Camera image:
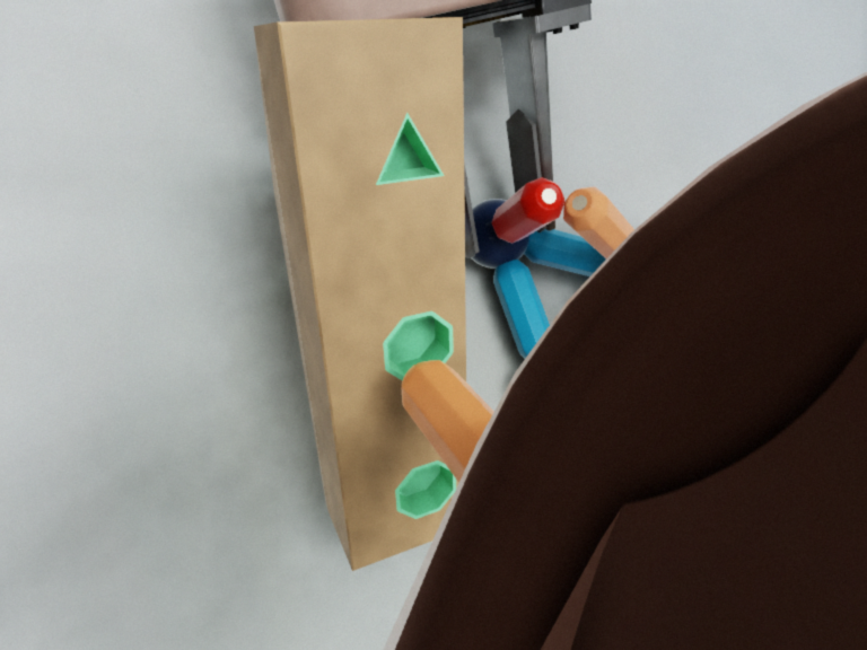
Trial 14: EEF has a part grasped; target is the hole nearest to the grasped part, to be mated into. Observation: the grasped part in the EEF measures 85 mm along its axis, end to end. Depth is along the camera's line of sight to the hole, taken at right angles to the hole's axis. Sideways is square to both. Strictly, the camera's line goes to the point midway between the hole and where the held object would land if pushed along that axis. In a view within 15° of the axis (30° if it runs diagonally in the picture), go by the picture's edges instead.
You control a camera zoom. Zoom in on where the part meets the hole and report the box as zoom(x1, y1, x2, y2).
zoom(270, 290, 500, 520)
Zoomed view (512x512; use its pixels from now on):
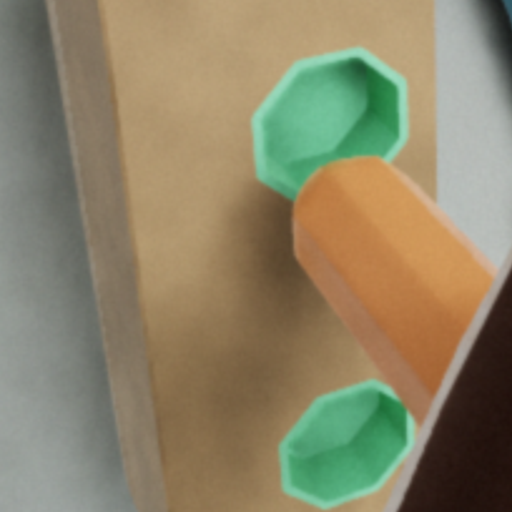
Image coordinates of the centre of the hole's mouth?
(332, 128)
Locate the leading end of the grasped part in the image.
(335, 195)
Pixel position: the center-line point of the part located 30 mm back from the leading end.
(438, 317)
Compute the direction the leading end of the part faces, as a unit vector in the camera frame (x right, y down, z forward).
[-0.42, -0.40, 0.82]
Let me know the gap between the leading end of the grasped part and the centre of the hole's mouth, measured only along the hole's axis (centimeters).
1.5 cm
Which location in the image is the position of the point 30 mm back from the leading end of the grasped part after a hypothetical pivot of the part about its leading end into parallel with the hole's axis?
(437, 316)
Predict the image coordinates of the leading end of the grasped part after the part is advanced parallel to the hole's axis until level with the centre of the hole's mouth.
(293, 146)
